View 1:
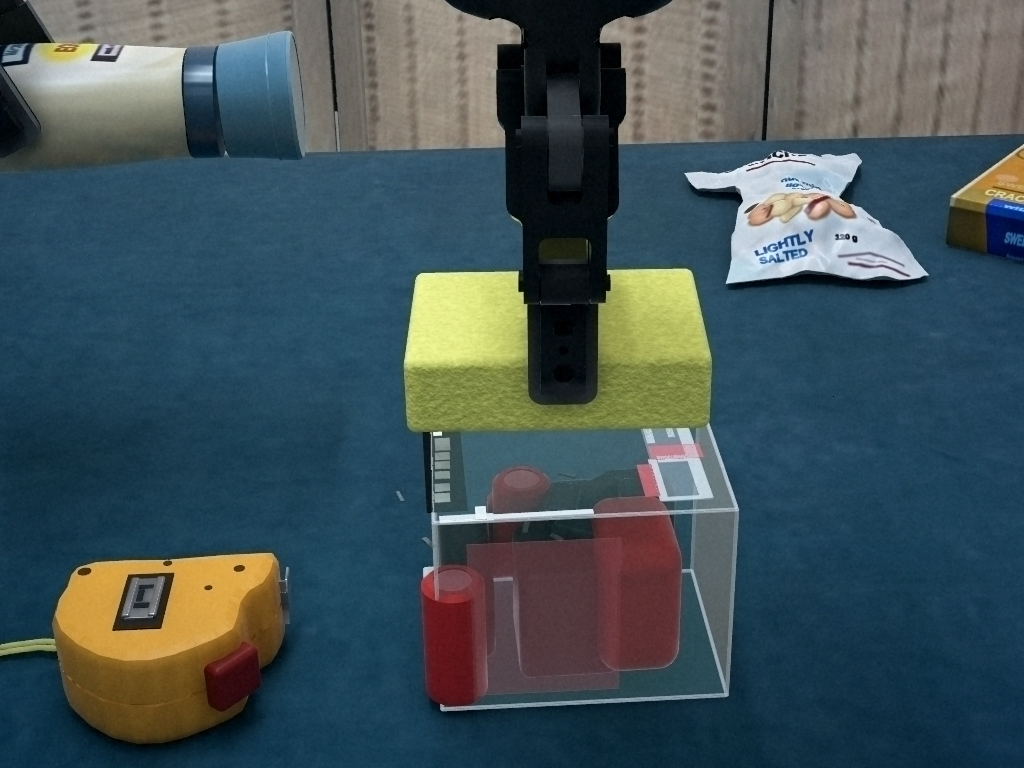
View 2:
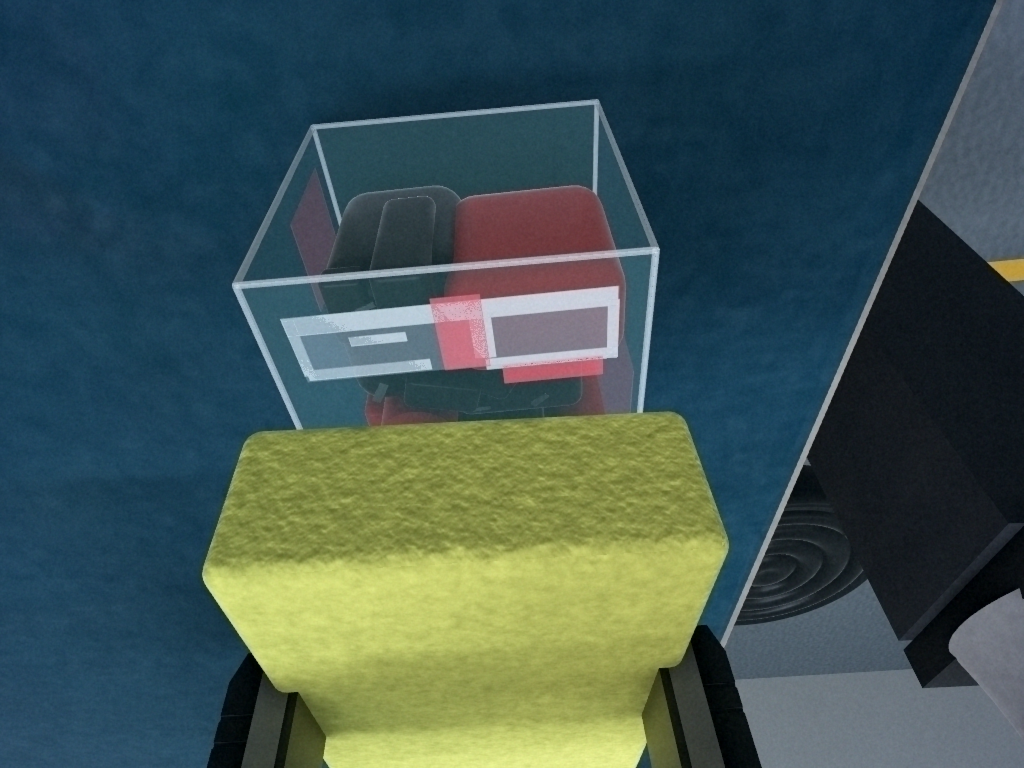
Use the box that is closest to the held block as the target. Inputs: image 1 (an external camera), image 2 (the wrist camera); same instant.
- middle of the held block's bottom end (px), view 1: [556, 381]
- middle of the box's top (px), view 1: [571, 454]
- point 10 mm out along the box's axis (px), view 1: [571, 429]
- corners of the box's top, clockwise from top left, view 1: [421, 407], [701, 395], [741, 508], [424, 523]
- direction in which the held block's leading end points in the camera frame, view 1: [0.02, 0.88, 0.48]
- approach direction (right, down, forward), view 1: [0.02, 0.89, 0.46]
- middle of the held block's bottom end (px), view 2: [480, 573]
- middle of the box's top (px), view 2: [475, 451]
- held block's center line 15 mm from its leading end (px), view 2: [482, 643]
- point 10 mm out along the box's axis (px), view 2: [475, 485]
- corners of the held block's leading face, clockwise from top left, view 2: [246, 425], [682, 404], [617, 659], [356, 676]
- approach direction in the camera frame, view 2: [-0.04, -0.68, 0.73]
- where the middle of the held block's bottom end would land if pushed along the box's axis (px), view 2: [479, 465]
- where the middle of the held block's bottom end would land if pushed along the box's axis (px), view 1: [556, 456]
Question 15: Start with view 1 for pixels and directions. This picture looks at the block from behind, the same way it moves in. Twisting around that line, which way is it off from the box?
Clockwise.
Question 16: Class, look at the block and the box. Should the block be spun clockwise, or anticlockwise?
anticlockwise
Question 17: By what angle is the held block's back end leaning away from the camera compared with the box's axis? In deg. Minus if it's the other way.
-1
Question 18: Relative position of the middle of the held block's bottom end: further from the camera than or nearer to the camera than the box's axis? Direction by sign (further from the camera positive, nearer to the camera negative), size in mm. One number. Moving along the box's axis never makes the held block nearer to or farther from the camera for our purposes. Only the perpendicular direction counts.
-1
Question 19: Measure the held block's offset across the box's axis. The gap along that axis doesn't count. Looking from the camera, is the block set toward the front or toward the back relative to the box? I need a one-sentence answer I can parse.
It is set toward the front.
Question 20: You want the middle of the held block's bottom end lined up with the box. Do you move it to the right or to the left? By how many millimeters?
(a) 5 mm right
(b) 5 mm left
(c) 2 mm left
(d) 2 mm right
a
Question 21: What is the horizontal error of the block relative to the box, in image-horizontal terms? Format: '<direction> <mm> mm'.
left 5 mm
